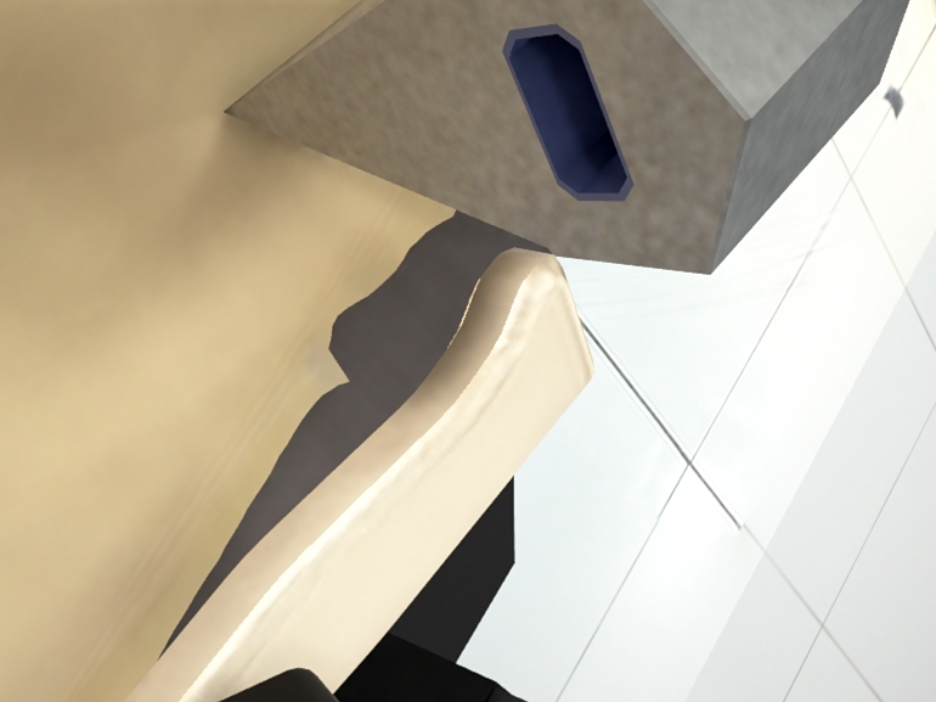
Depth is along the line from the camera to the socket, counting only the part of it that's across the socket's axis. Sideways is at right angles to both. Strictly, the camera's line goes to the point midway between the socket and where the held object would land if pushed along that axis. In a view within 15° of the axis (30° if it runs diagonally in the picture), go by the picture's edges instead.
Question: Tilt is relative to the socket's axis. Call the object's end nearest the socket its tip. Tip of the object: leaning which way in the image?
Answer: Left
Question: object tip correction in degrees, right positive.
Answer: 1.9
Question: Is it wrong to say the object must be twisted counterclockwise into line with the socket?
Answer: No
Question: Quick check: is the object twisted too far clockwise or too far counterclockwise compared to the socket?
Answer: clockwise
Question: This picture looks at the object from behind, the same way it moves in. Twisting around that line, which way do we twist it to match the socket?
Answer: Counterclockwise.
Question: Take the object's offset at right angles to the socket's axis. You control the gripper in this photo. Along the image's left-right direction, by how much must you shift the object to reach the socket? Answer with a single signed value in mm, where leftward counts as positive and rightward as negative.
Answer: +15.6 mm
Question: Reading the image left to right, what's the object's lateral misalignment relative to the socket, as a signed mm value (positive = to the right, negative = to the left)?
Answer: +15.6 mm
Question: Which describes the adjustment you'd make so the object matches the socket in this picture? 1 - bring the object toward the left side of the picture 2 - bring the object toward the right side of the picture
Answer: 1
